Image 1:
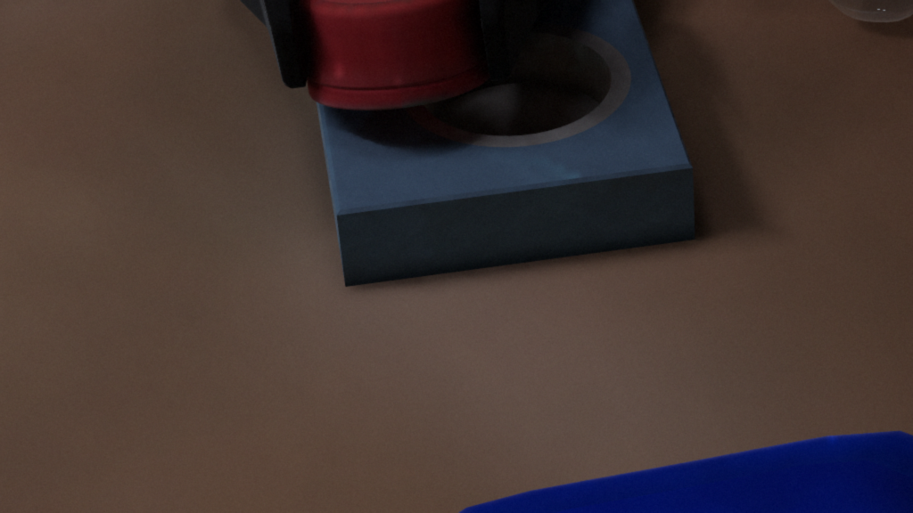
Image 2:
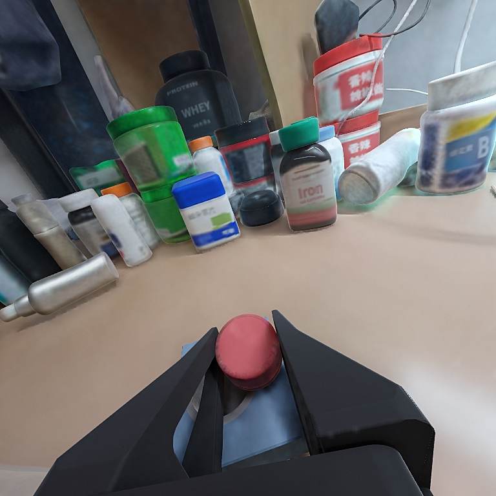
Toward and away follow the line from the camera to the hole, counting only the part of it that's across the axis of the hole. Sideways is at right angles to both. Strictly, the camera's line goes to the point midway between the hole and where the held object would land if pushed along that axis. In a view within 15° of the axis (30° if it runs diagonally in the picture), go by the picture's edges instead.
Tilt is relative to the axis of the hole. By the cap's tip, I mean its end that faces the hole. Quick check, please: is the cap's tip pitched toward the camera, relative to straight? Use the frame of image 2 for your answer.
No
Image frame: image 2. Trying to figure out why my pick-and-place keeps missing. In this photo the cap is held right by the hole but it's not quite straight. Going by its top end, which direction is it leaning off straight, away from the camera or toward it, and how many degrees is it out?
Toward the camera, 15°
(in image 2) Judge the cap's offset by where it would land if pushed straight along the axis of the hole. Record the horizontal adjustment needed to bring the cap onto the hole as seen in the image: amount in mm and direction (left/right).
20.2 mm left
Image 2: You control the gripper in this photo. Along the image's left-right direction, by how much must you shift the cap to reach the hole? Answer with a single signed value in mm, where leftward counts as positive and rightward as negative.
+20.2 mm
